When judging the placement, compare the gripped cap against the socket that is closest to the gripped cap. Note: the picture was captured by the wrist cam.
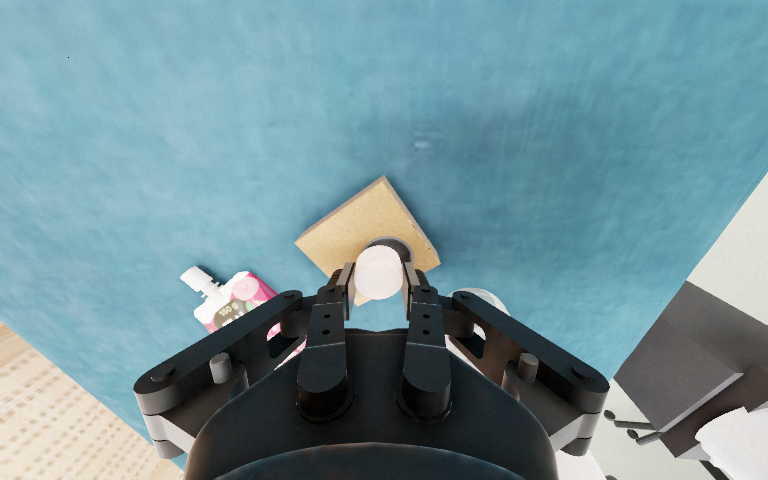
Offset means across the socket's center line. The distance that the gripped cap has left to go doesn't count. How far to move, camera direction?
2.3 mm away from the camera.
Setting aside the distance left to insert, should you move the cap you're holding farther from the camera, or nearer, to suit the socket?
Farther
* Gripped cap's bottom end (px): [378, 264]
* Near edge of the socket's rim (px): [389, 238]
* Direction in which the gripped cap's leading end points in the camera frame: [-0.02, -0.48, 0.87]
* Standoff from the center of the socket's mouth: 9.9 mm
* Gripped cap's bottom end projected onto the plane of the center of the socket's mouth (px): [379, 256]
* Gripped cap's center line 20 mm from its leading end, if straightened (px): [376, 281]
